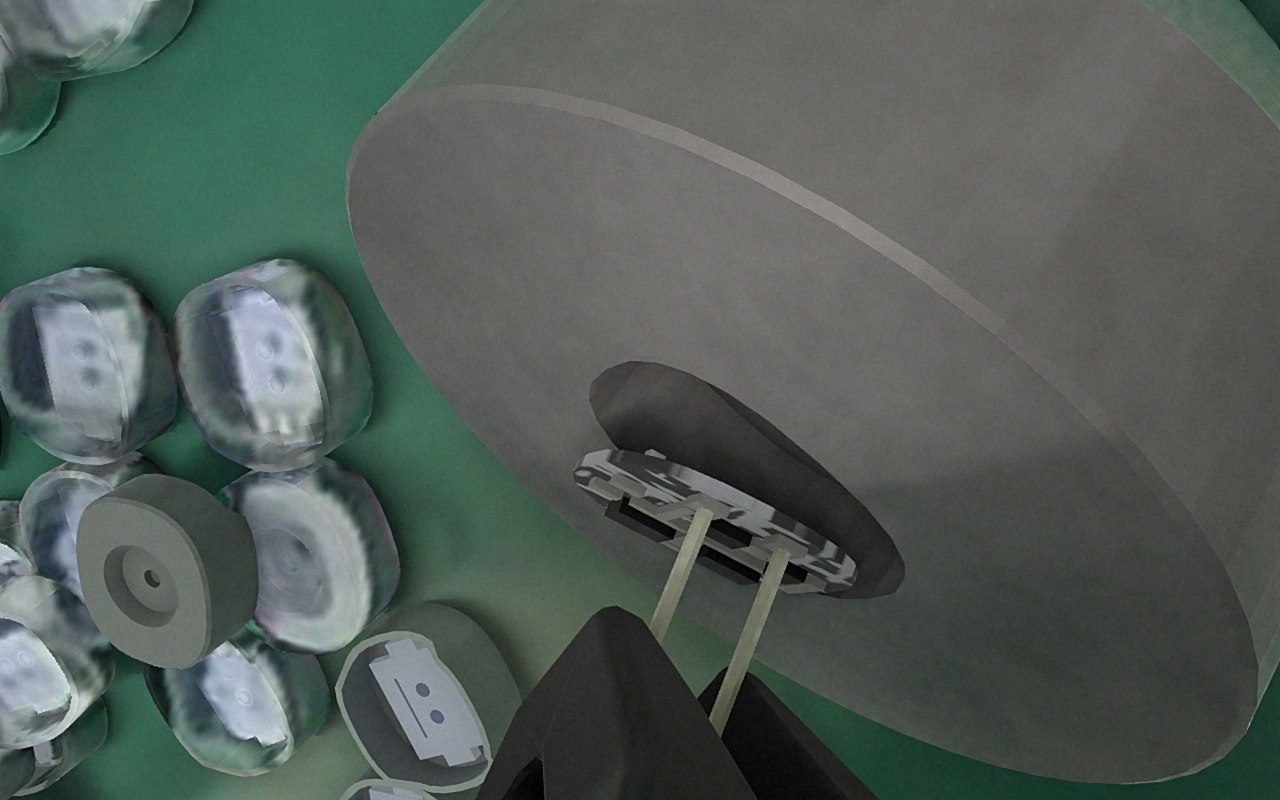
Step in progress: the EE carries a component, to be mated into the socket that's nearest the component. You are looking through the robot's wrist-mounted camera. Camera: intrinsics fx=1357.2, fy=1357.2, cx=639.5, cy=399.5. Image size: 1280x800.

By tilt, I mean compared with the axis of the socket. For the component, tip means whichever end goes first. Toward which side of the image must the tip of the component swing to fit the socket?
Right
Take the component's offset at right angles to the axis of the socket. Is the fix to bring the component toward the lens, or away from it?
Toward the lens, 1.8 mm.
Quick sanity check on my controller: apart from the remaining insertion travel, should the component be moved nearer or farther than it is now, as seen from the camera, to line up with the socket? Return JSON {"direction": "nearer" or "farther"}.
{"direction": "nearer"}
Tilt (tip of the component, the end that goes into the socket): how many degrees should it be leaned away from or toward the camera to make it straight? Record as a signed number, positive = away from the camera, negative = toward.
5°
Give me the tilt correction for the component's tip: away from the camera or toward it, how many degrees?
Away from the camera, 5°
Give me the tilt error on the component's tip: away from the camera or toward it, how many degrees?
Toward the camera, 5°
